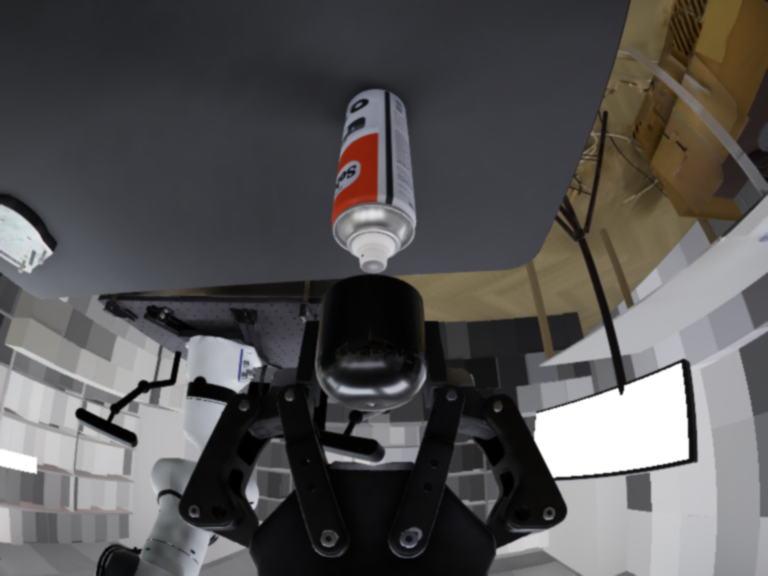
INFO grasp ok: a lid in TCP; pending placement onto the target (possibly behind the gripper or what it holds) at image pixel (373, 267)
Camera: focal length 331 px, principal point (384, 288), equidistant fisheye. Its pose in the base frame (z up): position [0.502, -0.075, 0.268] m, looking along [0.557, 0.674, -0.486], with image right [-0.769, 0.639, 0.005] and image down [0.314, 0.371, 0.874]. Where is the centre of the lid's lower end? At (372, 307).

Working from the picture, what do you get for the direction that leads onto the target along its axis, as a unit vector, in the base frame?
[0.00, 0.00, -1.00]

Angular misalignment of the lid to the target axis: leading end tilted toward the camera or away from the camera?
Away

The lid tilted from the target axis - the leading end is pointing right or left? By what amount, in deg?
0 deg

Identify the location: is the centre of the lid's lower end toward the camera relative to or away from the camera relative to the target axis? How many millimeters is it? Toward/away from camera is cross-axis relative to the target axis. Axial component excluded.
Toward, 3.7 mm

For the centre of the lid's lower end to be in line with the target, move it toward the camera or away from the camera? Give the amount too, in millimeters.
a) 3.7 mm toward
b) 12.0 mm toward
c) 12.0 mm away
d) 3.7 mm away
d
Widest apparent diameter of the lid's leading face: 101 px
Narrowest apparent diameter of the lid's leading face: 59 px
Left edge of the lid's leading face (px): (321, 306)
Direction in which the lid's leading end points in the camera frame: [-0.01, -0.78, 0.62]
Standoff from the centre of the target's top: 27.1 mm
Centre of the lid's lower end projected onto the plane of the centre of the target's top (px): (372, 263)
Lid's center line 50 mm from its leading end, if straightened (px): (371, 403)
